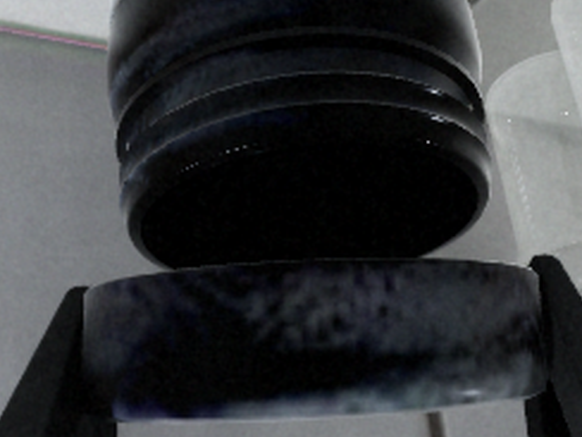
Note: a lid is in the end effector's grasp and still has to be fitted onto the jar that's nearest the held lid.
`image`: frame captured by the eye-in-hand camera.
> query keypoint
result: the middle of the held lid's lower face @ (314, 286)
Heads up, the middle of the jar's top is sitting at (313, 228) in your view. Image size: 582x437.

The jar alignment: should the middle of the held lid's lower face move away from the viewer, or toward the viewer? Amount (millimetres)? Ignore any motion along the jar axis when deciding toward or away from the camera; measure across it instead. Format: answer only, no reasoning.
3.7 mm away

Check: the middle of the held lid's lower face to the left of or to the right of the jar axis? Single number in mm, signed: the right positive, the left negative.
-0.7

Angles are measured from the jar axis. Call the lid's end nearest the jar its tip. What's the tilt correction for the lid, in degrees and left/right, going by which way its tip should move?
4.2° left

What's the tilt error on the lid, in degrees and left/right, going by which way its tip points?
4.2° right

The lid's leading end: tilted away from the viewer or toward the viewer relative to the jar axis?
Toward

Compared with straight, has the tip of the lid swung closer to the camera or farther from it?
closer
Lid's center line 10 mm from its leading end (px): (317, 355)
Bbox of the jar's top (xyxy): [127, 135, 491, 289]
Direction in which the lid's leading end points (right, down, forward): [-0.05, -0.98, 0.21]
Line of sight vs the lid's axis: 84.7 degrees
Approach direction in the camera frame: [-0.13, -0.89, 0.43]
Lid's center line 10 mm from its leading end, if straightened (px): (321, 352)
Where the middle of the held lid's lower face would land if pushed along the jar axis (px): (307, 219)
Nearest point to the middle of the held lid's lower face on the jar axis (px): (320, 294)
